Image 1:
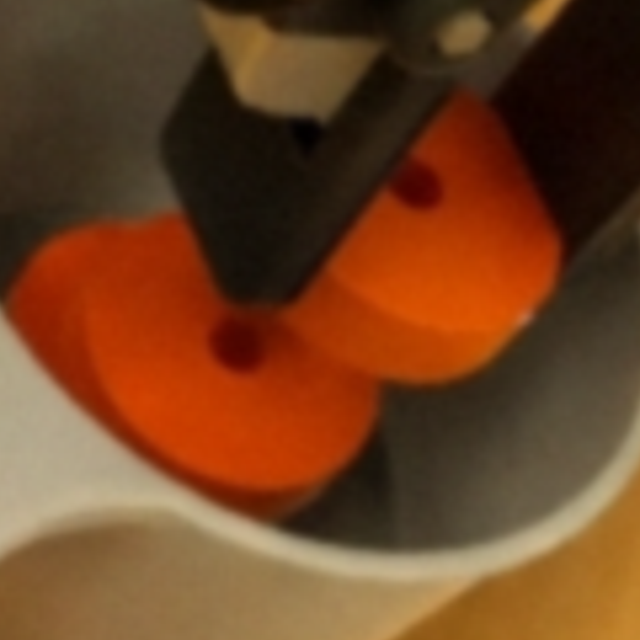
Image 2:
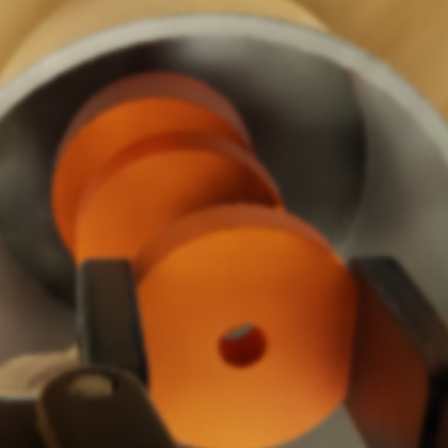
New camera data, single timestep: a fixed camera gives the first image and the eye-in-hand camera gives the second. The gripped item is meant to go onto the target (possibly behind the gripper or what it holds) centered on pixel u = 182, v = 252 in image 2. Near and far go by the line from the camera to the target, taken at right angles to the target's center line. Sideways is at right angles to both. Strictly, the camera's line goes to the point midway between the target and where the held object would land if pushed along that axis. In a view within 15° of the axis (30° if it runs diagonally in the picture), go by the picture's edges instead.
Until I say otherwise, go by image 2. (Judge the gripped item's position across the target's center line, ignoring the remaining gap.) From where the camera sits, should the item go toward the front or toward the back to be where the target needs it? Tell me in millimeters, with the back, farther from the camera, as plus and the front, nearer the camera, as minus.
-2.0 mm
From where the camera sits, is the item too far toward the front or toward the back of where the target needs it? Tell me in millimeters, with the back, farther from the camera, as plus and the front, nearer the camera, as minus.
+2.0 mm
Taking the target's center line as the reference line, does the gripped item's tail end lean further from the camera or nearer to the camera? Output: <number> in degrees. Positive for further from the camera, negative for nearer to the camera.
-2
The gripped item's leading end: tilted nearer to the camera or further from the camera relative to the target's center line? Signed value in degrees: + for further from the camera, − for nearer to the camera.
+2
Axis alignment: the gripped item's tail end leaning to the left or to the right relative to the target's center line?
Right
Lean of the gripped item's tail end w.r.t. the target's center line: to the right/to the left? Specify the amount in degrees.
4° right
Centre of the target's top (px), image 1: (238, 345)
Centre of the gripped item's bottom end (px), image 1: (368, 240)
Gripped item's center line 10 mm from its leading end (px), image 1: (412, 181)
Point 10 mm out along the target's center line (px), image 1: (272, 299)
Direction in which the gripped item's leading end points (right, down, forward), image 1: [-0.47, 0.44, 0.76]
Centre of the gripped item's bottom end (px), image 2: (231, 317)
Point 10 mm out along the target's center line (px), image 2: (186, 278)
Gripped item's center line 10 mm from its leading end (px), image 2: (242, 345)
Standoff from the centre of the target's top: 22.0 mm
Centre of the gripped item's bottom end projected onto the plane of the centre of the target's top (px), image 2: (219, 256)
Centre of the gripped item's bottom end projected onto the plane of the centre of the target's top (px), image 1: (286, 345)
